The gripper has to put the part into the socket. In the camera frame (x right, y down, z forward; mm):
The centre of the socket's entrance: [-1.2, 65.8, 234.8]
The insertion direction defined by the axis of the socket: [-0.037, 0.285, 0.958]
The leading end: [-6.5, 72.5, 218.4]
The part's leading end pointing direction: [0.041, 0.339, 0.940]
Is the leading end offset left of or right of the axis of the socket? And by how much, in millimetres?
5.9 mm left
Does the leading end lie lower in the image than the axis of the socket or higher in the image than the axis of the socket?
Lower
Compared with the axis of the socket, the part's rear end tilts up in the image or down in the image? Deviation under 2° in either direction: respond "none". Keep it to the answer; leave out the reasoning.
Up
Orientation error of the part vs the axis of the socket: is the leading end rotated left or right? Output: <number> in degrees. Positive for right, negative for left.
4
